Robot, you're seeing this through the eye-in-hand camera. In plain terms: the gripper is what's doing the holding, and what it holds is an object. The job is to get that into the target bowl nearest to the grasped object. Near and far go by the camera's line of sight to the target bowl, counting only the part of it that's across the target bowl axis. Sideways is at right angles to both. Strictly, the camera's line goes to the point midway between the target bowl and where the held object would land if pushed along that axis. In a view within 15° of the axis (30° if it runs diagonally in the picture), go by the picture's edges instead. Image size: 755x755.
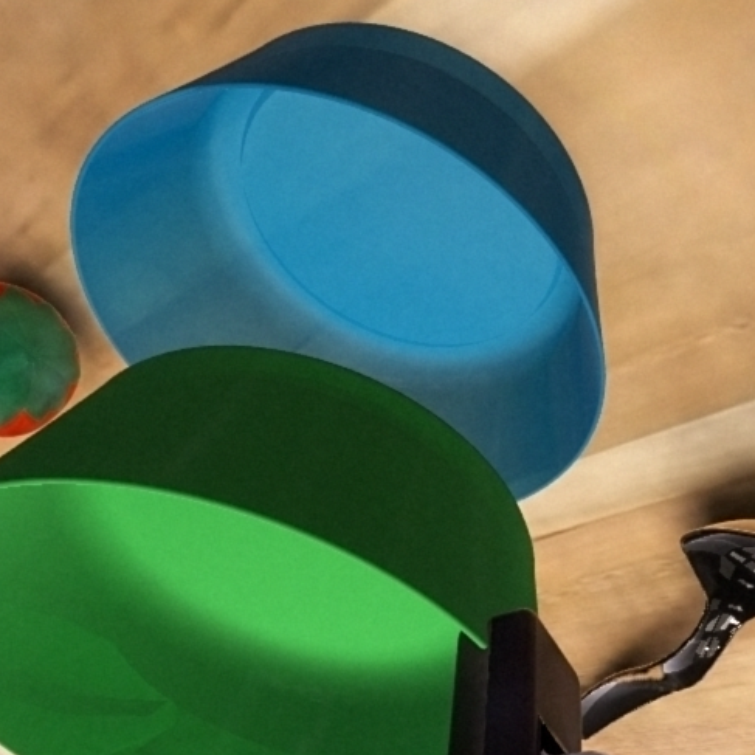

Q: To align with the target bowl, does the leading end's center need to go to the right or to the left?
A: left
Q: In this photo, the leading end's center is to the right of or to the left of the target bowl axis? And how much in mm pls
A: right, 11.2 mm
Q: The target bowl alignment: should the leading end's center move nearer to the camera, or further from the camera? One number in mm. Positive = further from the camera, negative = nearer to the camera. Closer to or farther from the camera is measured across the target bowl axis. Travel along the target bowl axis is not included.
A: -12.1
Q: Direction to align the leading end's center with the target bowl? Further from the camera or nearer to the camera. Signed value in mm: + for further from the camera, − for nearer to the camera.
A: -12.1
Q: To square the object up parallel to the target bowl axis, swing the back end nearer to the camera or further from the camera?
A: further
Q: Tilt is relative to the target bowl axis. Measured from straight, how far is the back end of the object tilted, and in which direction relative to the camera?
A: 6°, toward the camera
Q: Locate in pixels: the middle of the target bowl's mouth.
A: [339, 342]
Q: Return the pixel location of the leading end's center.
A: [311, 526]
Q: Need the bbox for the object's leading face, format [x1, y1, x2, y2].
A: [86, 341, 534, 662]
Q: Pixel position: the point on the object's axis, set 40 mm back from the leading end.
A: [241, 683]
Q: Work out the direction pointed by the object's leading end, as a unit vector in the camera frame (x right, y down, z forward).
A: [0.17, -0.74, 0.65]
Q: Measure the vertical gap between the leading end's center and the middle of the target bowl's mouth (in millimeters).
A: 39.1 mm
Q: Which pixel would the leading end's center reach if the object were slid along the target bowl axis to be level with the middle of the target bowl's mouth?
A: [370, 397]
